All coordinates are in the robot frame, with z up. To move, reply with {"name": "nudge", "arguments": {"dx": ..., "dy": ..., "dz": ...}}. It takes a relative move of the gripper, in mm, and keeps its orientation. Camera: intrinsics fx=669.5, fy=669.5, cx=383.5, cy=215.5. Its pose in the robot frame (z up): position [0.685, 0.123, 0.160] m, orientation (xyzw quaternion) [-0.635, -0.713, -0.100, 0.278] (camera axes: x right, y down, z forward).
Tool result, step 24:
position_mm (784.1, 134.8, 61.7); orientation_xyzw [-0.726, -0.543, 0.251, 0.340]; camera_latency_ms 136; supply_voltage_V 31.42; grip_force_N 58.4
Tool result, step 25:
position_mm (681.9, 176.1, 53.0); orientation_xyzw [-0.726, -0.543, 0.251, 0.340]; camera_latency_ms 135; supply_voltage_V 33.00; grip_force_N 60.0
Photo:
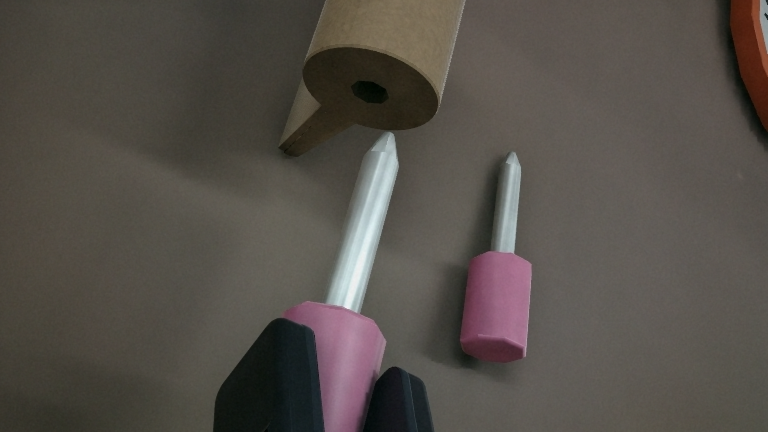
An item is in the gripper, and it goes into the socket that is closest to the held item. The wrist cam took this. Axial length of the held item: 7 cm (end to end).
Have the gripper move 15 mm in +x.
{"name": "nudge", "arguments": {"dx": 15.0, "dy": 0.0, "dz": 0.0}}

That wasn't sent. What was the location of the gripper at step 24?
(784.1, 134.8, 61.7)
